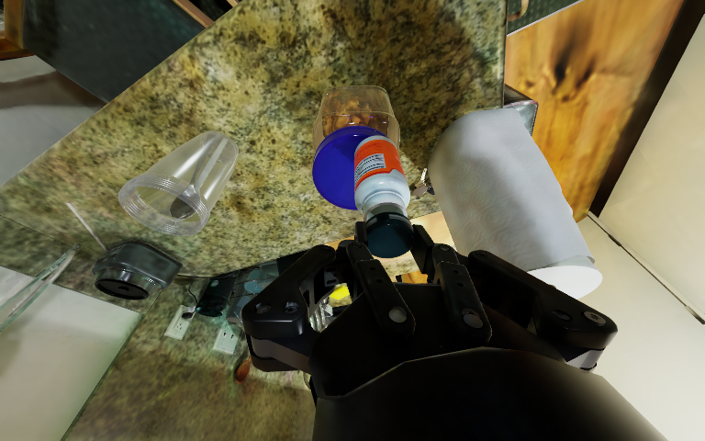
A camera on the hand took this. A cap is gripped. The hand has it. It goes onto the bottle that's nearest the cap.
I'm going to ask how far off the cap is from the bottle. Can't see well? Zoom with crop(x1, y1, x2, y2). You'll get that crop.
crop(350, 170, 450, 270)
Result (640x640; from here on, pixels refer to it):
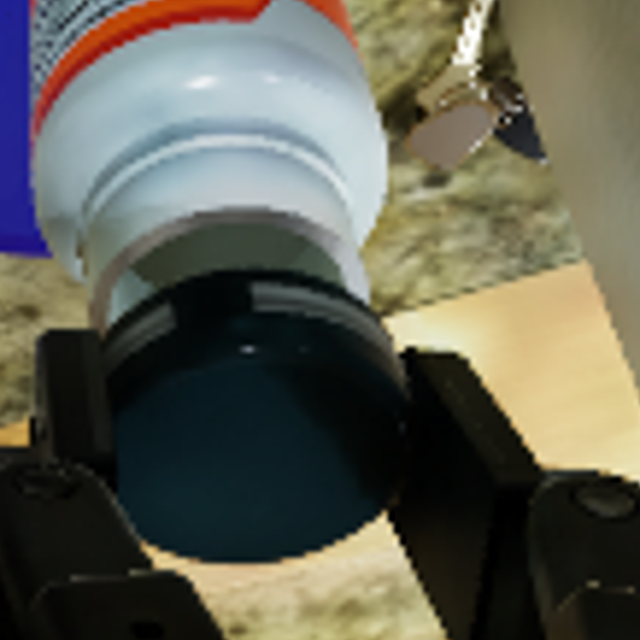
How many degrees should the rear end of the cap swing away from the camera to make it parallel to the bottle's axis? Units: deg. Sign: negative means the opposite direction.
+4
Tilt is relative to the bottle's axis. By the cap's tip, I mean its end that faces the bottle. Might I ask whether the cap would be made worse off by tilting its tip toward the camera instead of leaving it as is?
No
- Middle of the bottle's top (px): (227, 311)
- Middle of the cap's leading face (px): (240, 385)
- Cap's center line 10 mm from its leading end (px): (249, 443)
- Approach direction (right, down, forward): [0.00, -0.72, 0.70]
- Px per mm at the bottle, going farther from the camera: 5.3
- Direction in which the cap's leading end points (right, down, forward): [0.01, -0.66, 0.75]
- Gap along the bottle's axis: 0.0123 m
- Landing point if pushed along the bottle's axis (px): (229, 314)
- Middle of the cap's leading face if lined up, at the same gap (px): (238, 382)
